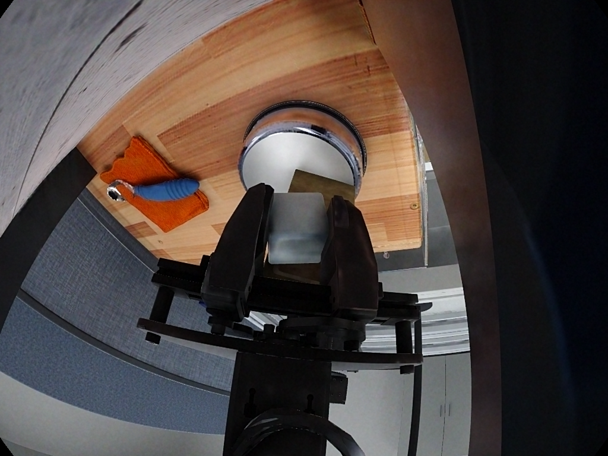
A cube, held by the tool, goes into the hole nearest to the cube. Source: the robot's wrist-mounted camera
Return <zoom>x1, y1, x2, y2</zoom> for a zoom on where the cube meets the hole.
<zoom>210, 190, 360, 340</zoom>
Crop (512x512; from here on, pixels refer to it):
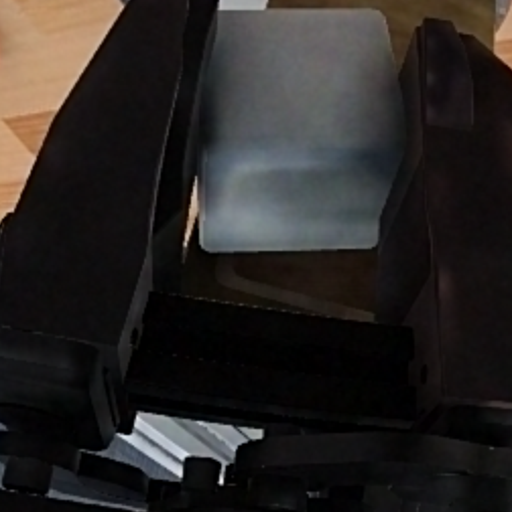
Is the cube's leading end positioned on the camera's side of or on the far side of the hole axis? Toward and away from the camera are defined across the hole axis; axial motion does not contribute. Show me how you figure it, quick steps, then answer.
Leading end at (281, 183), hole at (343, 222)
Gap along the axis ≈ 2.2 mm
Pushed straight in, it lands at (279, 191)
Its miss has a component of 4.7 px away from the camera
Scale that way ≈ 5.65 px/mm
Offset = 4.7 / 5.65 = 0.8 mm
So: far side
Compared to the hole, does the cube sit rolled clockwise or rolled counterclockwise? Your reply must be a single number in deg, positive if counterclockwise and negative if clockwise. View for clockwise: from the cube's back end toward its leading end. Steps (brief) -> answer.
Across its leading end, its midline runs from (195, 185) to (366, 181)
Matched to the hole, that would run from (198, 164) to (365, 202)
So it's rolled about 17° counterclockwise
So: 17
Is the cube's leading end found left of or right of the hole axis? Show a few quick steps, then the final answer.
Leading end at (281, 183), hole at (343, 222)
Gap along the axis ≈ 2.2 mm
Pushed straight in, it lands at (279, 191)
Its miss has a component of 70.5 px left
Scale that way ≈ 6.86 px/mm
Offset = 70.5 / 6.86 = 10.3 mm
So: left
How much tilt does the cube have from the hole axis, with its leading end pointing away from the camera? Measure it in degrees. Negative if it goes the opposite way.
2
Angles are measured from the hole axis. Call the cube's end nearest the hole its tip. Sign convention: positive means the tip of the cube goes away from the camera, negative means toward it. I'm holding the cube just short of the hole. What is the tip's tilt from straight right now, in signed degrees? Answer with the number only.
2
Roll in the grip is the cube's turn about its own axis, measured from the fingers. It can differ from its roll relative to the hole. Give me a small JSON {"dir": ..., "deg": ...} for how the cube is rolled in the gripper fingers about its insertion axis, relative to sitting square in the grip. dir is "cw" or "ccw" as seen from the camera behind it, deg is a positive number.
{"dir": "ccw", "deg": 11}
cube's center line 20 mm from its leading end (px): (296, 95)
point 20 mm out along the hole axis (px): (380, 142)
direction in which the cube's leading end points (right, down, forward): [-0.13, 0.60, 0.79]
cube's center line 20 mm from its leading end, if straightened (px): (310, 97)
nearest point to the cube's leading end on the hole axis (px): (346, 214)
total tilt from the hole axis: 5 degrees
